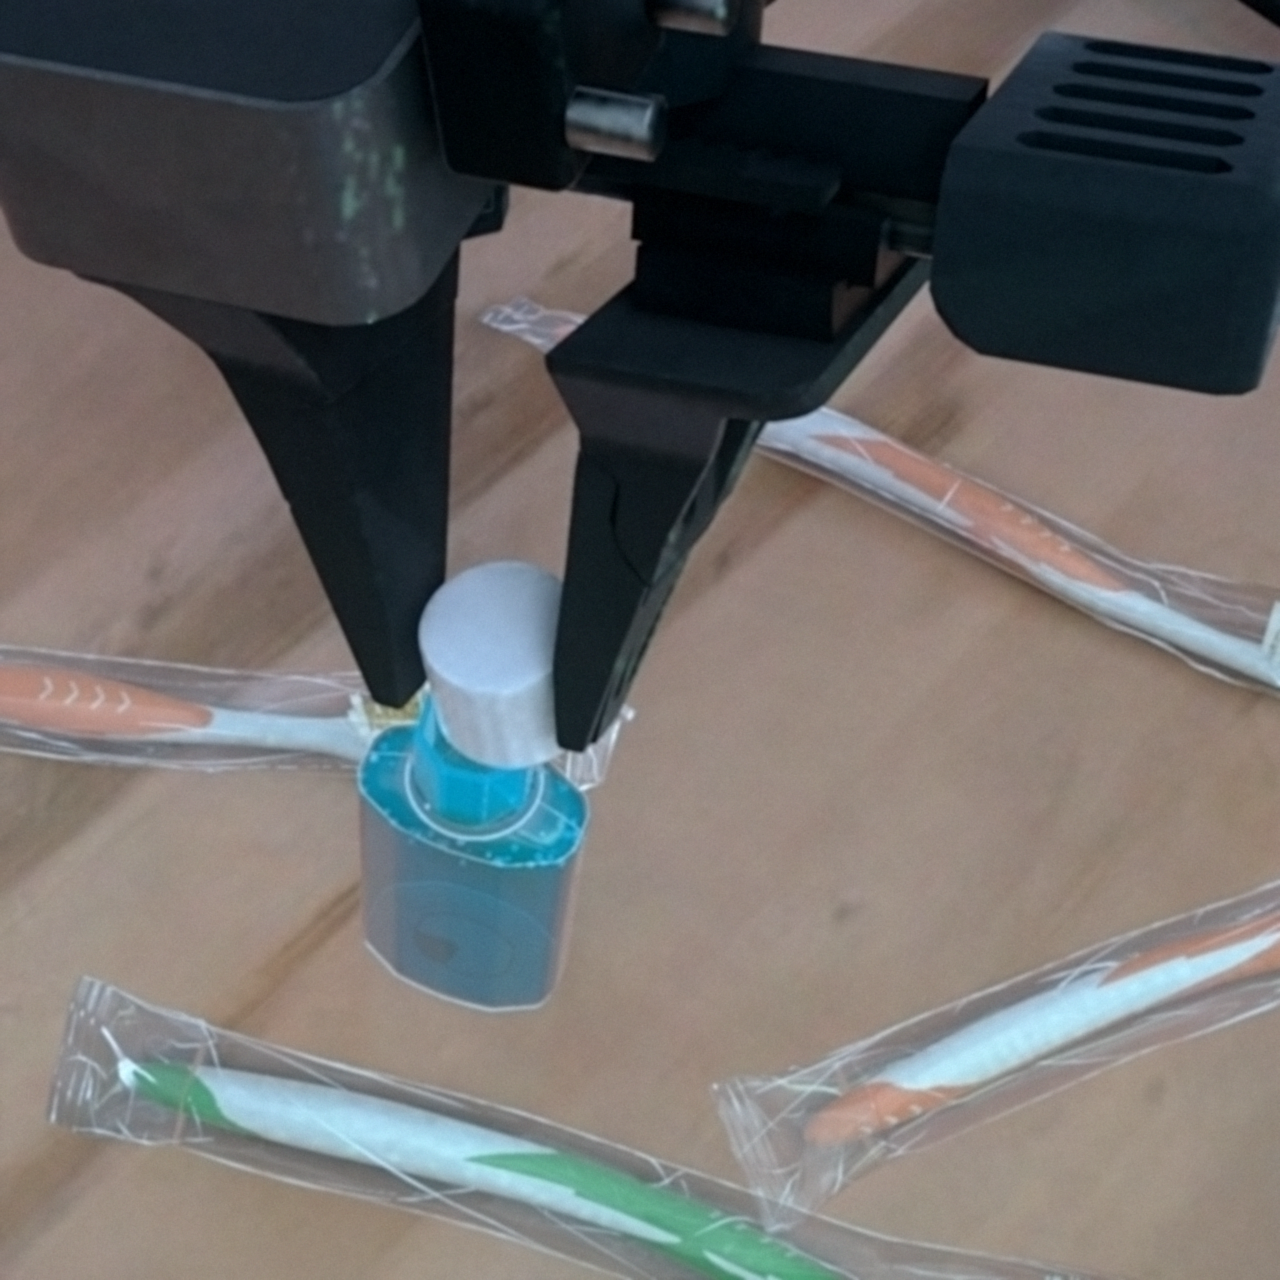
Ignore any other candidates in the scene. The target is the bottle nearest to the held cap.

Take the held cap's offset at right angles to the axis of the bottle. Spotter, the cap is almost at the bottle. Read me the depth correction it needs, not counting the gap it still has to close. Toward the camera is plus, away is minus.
+2.0 mm
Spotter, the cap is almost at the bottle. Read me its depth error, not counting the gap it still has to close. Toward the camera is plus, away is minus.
-2.0 mm
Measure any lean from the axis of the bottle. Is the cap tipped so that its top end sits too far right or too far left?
left
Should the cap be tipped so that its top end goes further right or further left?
right
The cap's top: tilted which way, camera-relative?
Away from the camera.
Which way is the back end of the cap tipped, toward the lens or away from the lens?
Away from the lens
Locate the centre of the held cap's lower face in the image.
[518, 699]
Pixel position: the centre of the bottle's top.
[477, 727]
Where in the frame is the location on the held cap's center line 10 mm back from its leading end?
[508, 659]
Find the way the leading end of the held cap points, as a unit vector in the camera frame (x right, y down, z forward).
[0.09, 0.58, 0.81]
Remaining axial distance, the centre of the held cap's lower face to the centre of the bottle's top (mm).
5.5 mm
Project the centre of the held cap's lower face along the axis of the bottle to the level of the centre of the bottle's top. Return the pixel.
[516, 717]
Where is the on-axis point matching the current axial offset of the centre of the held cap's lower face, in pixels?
[478, 709]
